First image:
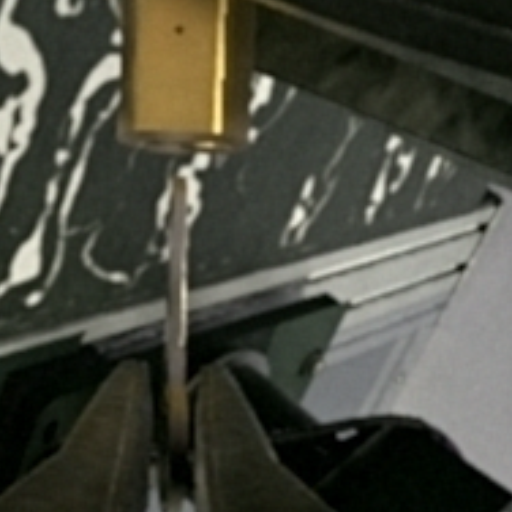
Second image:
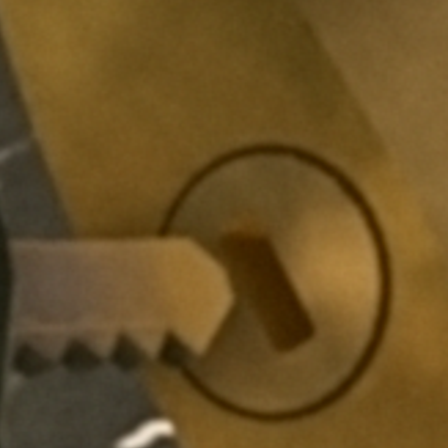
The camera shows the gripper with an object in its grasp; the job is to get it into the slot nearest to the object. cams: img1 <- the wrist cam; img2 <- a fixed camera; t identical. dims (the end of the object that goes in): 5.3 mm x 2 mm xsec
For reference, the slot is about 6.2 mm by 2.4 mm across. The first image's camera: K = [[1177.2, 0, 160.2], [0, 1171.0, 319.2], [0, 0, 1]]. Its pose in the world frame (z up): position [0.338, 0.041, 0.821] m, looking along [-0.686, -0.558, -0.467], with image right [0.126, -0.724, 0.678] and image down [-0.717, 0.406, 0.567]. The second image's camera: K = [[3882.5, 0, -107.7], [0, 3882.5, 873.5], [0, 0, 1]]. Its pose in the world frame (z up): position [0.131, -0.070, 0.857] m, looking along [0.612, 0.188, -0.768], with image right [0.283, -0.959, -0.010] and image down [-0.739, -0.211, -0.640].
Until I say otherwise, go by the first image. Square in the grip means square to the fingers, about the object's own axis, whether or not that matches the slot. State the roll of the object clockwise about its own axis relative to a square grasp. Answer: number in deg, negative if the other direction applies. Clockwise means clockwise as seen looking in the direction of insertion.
5
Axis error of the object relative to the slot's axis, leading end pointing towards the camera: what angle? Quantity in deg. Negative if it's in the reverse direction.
-2
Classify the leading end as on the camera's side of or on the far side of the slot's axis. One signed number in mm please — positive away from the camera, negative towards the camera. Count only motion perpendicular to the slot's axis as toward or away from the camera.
-0.3
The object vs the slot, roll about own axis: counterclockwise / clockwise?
clockwise
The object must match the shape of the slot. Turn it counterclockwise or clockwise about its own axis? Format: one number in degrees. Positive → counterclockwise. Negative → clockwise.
7
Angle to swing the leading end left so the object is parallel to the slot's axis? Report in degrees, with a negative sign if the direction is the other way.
-1
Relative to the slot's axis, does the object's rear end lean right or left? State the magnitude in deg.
1° right
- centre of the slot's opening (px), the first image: [184, 146]
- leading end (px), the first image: [179, 176]
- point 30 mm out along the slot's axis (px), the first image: [174, 391]
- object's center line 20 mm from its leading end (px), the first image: [174, 340]
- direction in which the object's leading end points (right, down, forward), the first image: [0.03, -1.00, -0.06]
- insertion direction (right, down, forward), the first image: [0.04, -0.99, -0.10]
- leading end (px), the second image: [212, 288]
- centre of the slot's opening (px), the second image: [266, 284]
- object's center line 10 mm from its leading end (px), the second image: [80, 295]
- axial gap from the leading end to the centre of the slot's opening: 3.6 mm
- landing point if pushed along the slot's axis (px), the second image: [255, 282]
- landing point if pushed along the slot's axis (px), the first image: [180, 146]
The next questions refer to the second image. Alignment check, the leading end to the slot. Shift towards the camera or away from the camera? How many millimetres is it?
0.6 mm towards
